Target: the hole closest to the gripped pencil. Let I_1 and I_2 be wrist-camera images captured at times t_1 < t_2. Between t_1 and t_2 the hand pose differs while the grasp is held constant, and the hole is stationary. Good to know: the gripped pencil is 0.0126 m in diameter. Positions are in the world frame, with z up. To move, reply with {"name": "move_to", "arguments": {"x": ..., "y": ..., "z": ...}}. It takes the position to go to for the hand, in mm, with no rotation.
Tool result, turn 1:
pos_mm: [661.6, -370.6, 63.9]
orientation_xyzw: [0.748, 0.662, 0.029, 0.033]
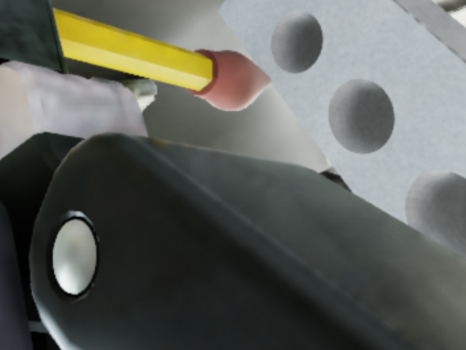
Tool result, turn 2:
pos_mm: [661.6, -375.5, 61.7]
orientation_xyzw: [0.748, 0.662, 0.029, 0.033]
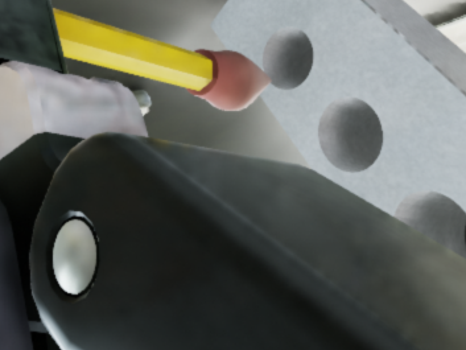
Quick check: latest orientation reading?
[0.748, 0.662, 0.029, 0.033]
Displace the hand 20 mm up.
{"name": "move_to", "arguments": {"x": 661.6, "y": -375.5, "z": 81.7}}
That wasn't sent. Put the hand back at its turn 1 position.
{"name": "move_to", "arguments": {"x": 661.6, "y": -370.6, "z": 63.9}}
